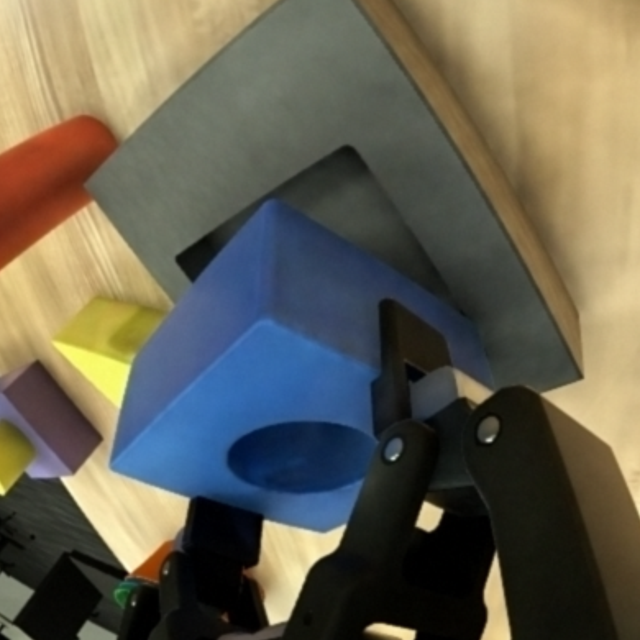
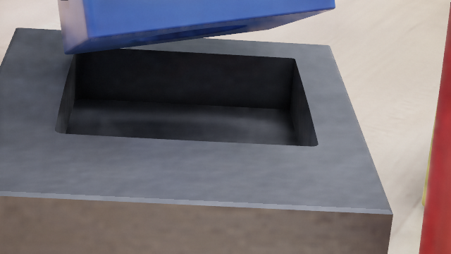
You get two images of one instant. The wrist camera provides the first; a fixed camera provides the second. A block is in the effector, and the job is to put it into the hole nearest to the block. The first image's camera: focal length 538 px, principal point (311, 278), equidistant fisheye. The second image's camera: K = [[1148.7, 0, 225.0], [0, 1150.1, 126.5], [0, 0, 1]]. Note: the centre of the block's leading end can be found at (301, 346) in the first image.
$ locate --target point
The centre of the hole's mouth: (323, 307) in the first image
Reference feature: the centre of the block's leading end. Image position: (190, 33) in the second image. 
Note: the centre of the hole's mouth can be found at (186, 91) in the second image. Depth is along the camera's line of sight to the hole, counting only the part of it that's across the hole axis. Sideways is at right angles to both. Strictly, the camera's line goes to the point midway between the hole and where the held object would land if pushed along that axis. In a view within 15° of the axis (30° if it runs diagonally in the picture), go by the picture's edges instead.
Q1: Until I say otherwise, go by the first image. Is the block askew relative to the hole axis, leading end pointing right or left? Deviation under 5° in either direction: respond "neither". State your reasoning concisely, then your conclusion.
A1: Leading end at (301, 346)
30 mm back along its center line: (303, 435)
If it were straight, that would be at (258, 417)
The difference has a component of 48.4 px right
At about 3.96 px/mm, that's 48.4 / 3.96 = 12.2 mm
Its back end leans asin(12.2 / 30) = 24° that way, so its leading end points left
Final answer: Left
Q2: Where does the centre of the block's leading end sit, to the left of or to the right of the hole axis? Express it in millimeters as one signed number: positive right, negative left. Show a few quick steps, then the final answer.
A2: Leading end at (301, 346), hole at (323, 307)
Gap along the axis ≈ 19.9 mm
Pushed straight in, it lands at (324, 309)
Its miss has a component of 1.8 px right
Scale that way ≈ 3.15 px/mm
Offset = 1.8 / 3.15 = 0.6 mm
Final answer: 0.6
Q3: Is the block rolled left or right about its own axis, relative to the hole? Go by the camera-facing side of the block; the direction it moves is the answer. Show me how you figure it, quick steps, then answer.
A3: Across its leading end, its midline runs from (187, 289) to (394, 390)
Matched to the hole, that would run from (205, 272) to (375, 401)
So it's rolled about 12° left
Final answer: Left
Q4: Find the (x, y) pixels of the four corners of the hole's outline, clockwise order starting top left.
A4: (171, 257), (350, 139), (494, 361), (304, 421)
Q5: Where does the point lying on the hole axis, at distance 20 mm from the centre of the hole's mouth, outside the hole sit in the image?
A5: (300, 345)
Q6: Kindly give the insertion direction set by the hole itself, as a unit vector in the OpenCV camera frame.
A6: [0.35, -0.50, 0.79]
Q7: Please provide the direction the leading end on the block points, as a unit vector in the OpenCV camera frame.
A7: [-0.03, -0.67, 0.74]
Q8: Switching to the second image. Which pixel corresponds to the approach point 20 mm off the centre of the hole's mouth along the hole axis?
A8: (190, 34)
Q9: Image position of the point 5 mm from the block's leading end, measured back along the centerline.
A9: (188, 18)
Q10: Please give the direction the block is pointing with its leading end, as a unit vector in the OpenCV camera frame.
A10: [0.14, 0.99, 0.03]
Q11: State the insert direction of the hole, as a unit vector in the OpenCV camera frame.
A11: [-0.07, 0.92, 0.39]
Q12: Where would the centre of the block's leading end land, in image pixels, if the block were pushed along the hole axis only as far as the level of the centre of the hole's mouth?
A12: (186, 91)
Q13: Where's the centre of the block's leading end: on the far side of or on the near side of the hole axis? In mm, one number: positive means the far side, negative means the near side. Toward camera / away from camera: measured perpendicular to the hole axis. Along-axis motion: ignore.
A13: 0.7
